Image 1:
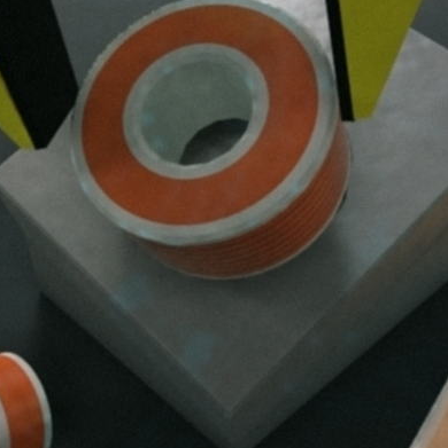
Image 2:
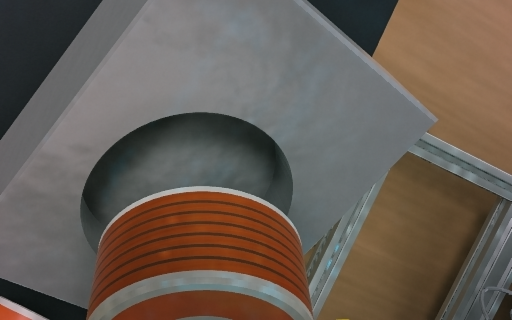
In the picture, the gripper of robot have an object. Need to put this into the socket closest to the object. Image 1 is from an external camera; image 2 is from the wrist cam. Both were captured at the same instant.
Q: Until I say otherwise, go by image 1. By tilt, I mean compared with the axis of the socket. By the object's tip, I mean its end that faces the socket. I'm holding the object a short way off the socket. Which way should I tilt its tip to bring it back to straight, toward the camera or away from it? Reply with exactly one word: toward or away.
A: toward

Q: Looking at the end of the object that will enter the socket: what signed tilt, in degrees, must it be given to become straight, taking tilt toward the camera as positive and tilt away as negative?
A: 6°

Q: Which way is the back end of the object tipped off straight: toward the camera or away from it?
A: The back end is tipped toward the camera.

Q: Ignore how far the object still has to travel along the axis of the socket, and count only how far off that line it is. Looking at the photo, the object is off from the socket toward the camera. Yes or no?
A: Yes

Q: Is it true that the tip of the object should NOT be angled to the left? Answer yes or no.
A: no

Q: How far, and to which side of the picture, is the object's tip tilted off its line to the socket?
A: 12° to the right

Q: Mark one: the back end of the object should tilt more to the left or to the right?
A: right
